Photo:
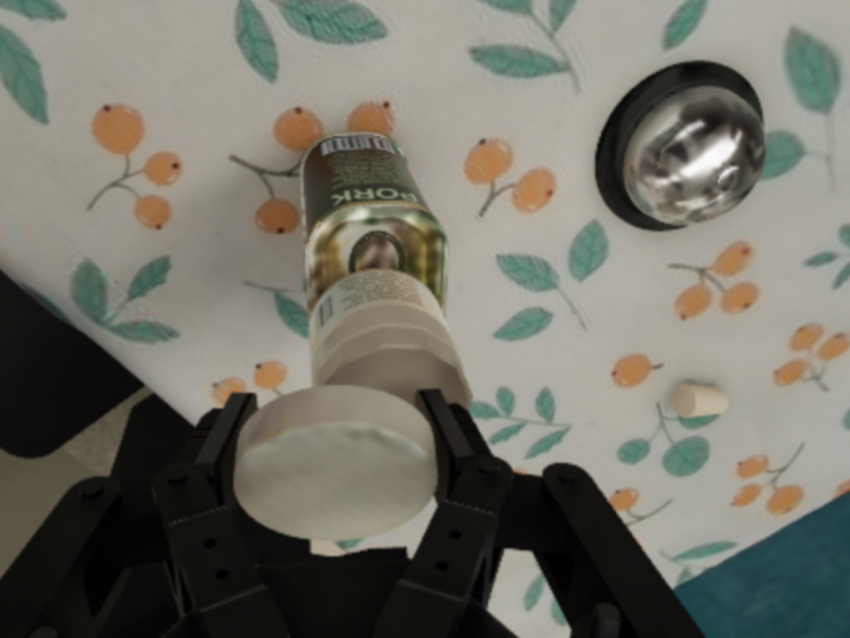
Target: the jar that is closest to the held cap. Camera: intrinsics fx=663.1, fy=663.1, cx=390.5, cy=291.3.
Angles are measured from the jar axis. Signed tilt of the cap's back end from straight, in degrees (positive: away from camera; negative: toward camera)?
+11°

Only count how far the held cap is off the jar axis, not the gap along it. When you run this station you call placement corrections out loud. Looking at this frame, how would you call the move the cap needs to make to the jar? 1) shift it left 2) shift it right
2

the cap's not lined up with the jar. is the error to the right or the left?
to the left

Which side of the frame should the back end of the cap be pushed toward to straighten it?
Right

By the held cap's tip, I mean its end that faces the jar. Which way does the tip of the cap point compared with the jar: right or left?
Right
